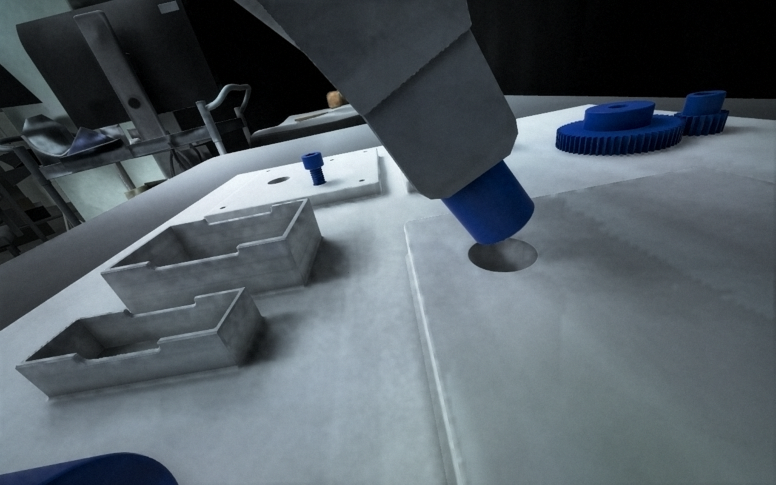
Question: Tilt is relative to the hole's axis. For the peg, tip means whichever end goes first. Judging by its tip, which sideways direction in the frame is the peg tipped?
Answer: Right
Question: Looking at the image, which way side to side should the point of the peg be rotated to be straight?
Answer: Left
